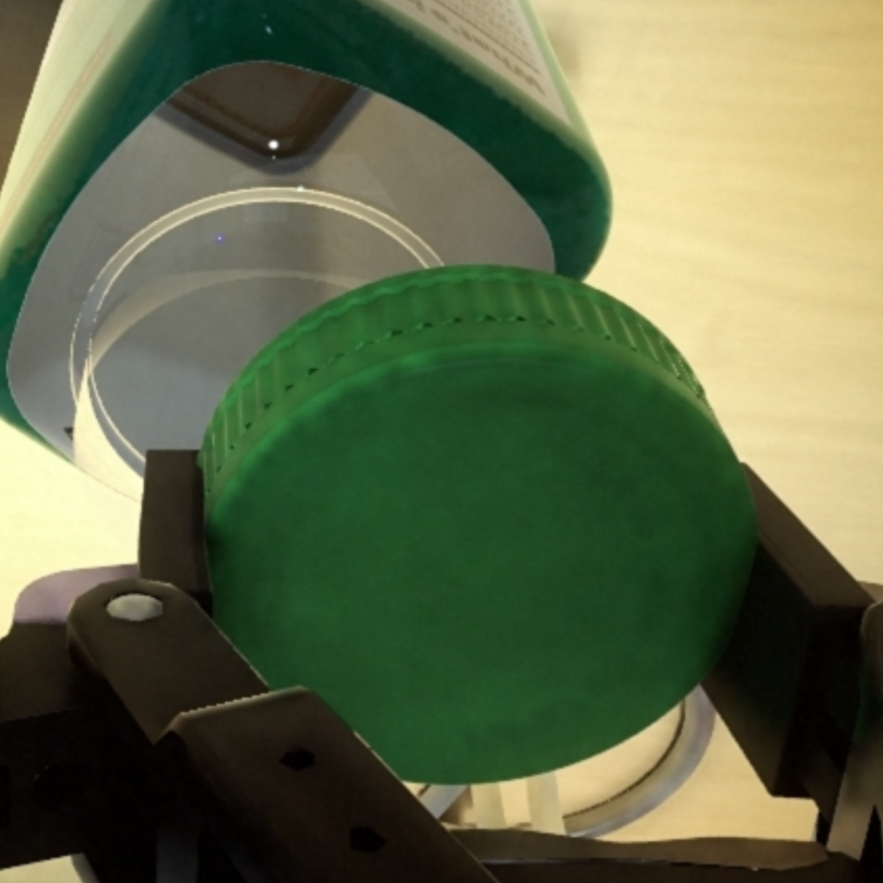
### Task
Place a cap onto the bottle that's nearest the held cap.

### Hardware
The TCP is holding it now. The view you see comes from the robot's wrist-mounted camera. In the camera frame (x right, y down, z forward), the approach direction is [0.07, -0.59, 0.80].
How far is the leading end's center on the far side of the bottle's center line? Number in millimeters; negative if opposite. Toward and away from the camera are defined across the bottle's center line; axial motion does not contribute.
-4
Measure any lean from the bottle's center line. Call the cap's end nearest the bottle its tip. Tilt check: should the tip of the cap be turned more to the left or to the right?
right
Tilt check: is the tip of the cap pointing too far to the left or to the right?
left
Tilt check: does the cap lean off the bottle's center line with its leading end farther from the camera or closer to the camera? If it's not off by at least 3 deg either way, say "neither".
Farther
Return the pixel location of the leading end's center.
(450, 498)
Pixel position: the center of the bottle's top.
(270, 378)
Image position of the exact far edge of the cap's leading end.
(459, 690)
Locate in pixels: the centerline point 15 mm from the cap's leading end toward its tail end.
(471, 579)
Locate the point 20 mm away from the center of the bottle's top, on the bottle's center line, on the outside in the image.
(270, 466)
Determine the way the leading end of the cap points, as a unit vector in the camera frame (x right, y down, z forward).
[0.04, -0.53, 0.85]
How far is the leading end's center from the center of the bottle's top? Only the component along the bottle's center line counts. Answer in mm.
34 mm
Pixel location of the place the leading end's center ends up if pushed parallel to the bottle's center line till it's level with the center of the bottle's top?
(422, 338)
